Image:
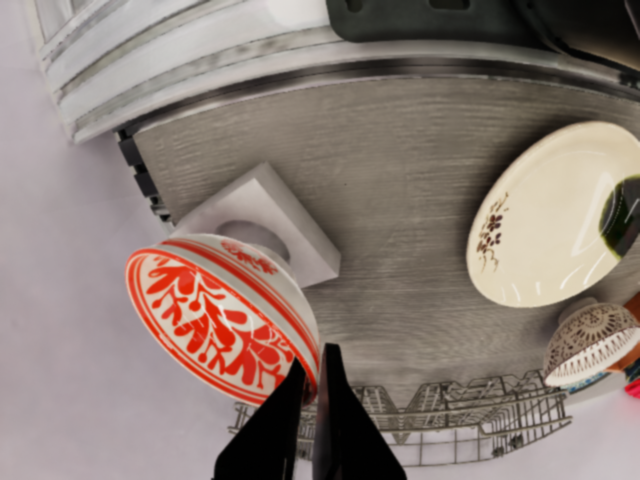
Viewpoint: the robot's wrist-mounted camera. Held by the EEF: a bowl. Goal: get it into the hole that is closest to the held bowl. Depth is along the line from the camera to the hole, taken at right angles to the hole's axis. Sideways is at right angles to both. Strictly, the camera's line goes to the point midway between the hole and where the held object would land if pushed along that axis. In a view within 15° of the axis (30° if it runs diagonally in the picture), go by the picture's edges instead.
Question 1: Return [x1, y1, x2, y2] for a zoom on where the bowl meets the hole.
[110, 100, 380, 370]
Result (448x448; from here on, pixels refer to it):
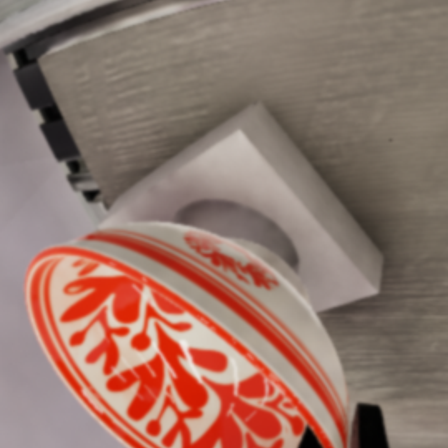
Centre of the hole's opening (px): (231, 253)
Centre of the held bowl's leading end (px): (253, 291)
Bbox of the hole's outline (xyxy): [169, 198, 298, 298]
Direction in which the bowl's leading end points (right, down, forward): [0.34, -0.51, 0.79]
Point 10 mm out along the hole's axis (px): (223, 272)
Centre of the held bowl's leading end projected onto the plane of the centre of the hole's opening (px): (261, 270)

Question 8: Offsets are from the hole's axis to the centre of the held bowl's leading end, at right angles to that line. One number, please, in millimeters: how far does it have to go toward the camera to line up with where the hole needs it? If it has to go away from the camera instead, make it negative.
+2.3 mm

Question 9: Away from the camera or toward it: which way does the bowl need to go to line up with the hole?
toward

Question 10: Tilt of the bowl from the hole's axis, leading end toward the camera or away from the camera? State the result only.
Away

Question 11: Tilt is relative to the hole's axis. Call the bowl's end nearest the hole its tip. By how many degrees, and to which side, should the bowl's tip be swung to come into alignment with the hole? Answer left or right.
14 degrees, left

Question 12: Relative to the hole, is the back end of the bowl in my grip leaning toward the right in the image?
No
